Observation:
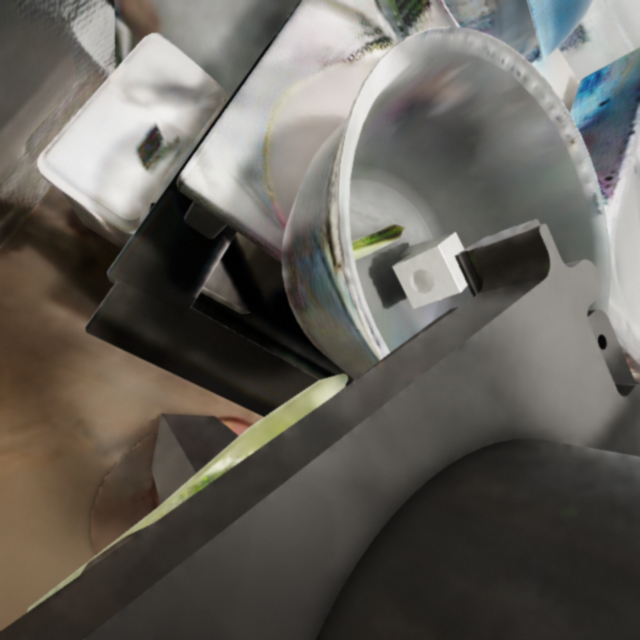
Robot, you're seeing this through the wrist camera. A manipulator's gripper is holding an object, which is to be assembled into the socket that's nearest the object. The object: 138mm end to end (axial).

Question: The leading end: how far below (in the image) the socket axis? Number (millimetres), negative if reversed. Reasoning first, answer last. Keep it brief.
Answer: Leading end at (345, 376), socket at (421, 281)
Gap along the axis ≈ 117.8 mm
Pushed straight in, it lands at (428, 294)
Its miss has a component of 11.3 px down in the image
Scale that way ≈ 1.28 px/mm
Offset = 11.3 / 1.28 = 8.8 mm
Final answer: 8.8
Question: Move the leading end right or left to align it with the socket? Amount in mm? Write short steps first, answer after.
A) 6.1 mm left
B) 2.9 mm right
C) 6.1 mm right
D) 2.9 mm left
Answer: Leading end at (345, 376), socket at (421, 281)
Gap along the axis ≈ 117.8 mm
Pushed straight in, it lands at (428, 294)
Its miss has a component of 8.3 px right
Scale that way ≈ 1.37 px/mm
Offset = 8.3 / 1.37 = 6.1 mm
Final answer: A
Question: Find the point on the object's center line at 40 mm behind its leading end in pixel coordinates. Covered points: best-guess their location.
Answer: (291, 424)
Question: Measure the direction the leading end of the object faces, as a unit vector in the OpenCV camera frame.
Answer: [0.62, -0.40, 0.68]
